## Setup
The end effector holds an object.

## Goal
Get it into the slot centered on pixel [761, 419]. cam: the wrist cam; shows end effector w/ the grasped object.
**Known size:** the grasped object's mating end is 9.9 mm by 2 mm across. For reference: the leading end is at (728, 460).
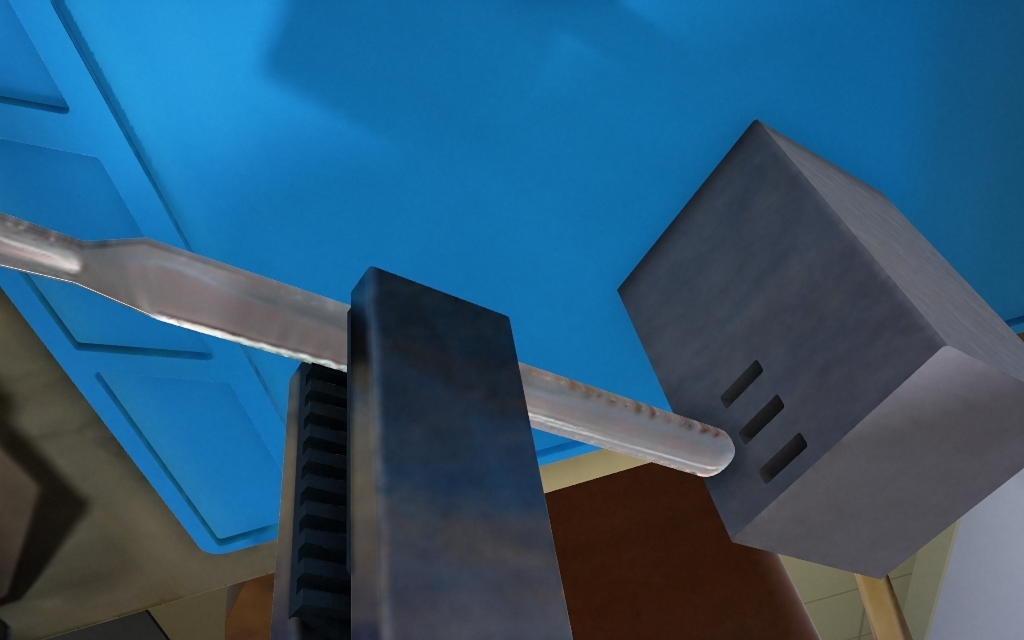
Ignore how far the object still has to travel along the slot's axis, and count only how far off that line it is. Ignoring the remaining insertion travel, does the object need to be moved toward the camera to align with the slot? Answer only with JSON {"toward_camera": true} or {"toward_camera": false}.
{"toward_camera": true}
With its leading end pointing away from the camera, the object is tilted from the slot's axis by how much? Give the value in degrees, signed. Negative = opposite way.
1
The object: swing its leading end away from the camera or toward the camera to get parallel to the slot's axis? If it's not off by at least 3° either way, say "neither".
neither
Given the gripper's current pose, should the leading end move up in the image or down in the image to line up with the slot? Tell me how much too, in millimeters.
up, 9 mm
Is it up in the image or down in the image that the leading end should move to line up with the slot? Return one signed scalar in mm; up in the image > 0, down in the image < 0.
9
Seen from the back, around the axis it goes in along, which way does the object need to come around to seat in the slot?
Clockwise
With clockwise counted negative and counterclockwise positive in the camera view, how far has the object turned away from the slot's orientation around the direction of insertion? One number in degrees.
+12°
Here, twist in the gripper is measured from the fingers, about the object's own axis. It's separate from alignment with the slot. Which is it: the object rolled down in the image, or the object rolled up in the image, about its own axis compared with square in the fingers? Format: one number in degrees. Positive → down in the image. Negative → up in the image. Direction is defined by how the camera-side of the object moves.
-19
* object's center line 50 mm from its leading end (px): (511, 392)
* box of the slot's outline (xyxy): [738, 393, 785, 445]
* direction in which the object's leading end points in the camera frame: [0.82, 0.30, 0.48]
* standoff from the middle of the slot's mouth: 3 mm
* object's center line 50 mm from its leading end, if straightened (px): (509, 391)
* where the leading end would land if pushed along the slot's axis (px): (739, 463)
